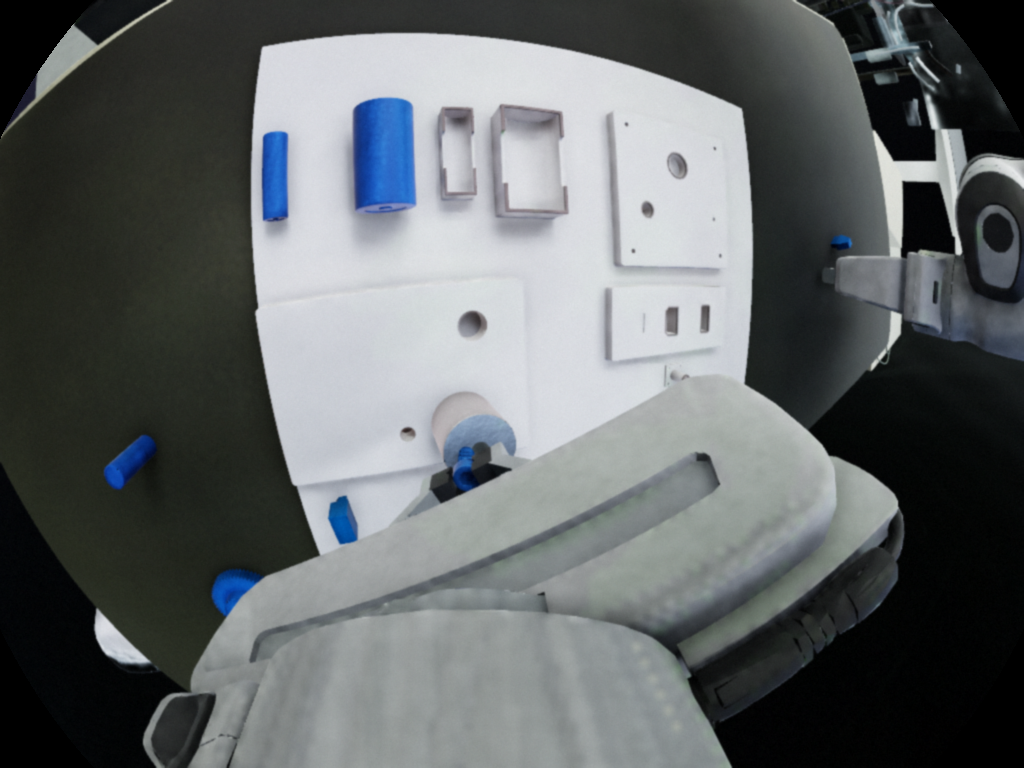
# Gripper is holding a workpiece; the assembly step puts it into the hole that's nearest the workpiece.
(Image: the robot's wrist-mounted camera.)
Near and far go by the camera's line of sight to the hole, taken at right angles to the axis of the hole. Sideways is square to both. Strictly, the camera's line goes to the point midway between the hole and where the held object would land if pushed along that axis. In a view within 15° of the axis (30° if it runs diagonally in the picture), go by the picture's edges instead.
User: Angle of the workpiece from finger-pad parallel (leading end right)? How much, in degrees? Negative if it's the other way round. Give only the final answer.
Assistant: -2
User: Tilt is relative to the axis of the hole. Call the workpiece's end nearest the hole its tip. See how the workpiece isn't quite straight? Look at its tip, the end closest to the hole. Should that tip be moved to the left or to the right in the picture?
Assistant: Left
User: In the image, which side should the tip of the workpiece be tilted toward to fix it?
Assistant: Left
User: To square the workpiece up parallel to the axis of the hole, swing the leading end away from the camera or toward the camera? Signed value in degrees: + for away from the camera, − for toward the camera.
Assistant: -8
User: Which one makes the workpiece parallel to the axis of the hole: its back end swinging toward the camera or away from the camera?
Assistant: Away
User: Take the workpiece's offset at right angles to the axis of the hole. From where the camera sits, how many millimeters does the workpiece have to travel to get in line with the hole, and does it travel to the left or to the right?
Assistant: 7 mm, to the right
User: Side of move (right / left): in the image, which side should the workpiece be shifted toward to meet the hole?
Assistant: Right
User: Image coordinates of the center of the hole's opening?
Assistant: (480, 449)
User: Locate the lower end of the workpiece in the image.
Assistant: (466, 453)
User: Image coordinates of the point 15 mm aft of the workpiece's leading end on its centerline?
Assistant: (466, 466)
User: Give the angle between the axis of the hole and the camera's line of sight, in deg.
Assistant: 29°
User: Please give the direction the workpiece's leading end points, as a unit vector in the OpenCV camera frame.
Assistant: [-0.12, -0.23, 0.97]
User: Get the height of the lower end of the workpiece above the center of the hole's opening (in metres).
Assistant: 0.001 m
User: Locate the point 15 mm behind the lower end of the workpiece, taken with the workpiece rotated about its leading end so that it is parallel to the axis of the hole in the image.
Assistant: (474, 467)
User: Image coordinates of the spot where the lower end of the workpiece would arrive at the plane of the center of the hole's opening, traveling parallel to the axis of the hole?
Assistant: (466, 452)
